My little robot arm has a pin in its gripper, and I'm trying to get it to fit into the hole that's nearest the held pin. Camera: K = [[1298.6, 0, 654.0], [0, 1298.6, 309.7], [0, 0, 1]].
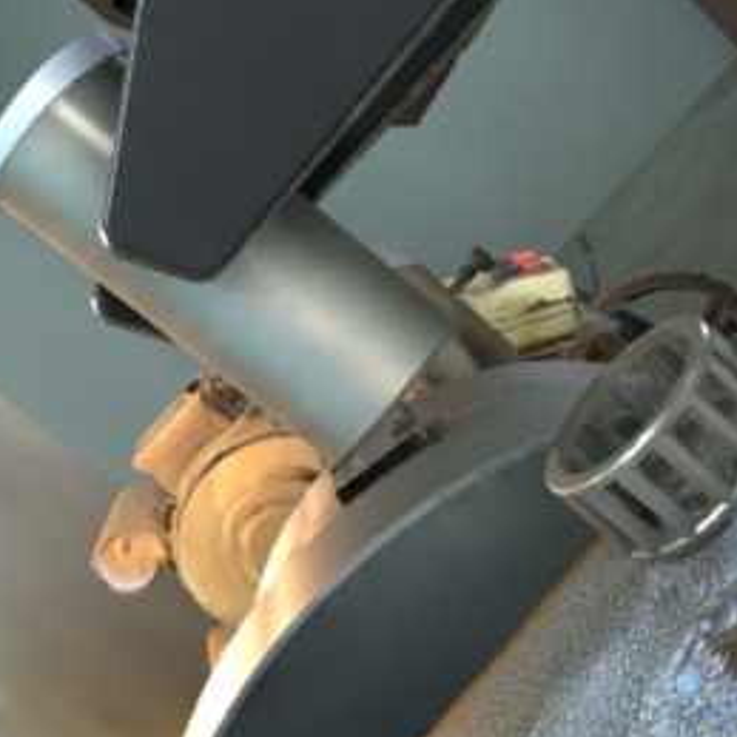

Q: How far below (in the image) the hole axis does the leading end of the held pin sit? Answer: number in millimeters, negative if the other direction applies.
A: 15.0
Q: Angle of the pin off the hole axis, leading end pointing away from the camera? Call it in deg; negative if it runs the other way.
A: -10
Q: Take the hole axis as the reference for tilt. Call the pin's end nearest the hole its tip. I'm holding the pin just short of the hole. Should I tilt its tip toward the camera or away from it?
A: Away from the camera.
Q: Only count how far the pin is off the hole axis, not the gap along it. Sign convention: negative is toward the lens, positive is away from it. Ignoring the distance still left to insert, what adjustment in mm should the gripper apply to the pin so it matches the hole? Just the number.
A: -5.0
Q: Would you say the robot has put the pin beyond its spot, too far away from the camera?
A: Yes
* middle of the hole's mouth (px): [622, 400]
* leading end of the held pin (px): [400, 394]
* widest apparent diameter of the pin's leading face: 188 px
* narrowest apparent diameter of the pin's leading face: 8 px
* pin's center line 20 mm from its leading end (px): [249, 274]
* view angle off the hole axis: 70°
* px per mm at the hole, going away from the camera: 3.1
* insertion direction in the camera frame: [0.70, 0.65, 0.31]
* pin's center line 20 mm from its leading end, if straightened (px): [250, 272]
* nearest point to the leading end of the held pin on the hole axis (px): [502, 293]
